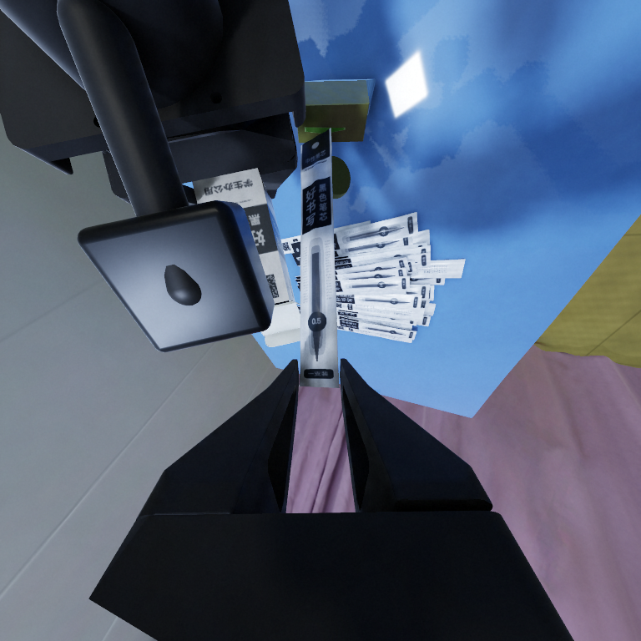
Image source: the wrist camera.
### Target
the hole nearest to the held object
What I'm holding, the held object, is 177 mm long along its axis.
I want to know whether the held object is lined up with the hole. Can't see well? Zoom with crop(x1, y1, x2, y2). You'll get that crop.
crop(240, 90, 400, 250)
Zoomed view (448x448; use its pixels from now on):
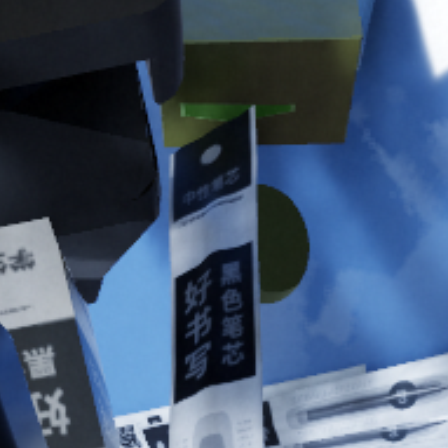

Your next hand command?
Tilt the held object's back end 6° towards the camera, pivoting on its leading end. Shift the held object 7.3 mm right. Then slide it straight in.

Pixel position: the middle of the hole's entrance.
[237, 113]

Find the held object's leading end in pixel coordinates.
[210, 131]

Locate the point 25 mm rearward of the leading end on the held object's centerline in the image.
[211, 208]

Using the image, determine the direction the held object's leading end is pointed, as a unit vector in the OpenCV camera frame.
[-0.01, -0.98, 0.21]

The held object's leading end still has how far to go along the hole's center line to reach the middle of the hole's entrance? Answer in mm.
6.9 mm

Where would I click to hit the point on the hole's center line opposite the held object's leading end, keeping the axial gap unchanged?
[238, 130]

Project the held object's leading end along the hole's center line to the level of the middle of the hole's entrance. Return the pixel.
[210, 114]

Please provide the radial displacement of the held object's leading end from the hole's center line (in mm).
7.3
